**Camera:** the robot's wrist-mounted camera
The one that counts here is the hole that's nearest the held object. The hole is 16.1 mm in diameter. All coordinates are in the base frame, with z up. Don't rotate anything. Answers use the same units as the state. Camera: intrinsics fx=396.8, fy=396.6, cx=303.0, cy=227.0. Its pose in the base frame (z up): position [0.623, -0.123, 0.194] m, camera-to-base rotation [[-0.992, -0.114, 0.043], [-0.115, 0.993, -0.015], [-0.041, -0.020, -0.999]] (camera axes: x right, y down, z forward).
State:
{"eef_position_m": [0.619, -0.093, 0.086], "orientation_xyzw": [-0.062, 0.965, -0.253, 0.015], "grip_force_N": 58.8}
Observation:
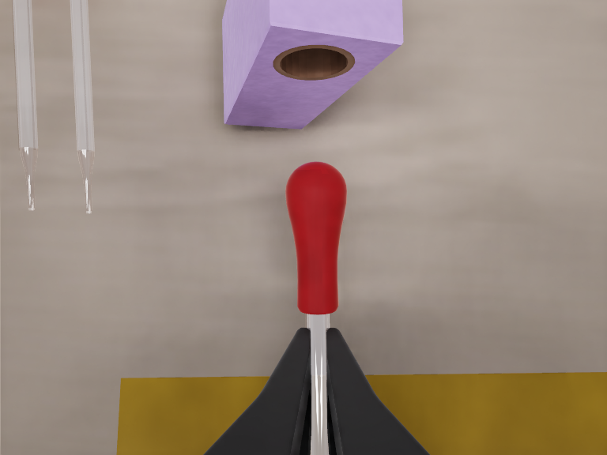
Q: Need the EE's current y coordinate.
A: -0.093
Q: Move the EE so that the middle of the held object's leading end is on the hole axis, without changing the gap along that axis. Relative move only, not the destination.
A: [0.000, 0.000, 0.005]
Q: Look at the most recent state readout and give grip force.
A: 58.8 N
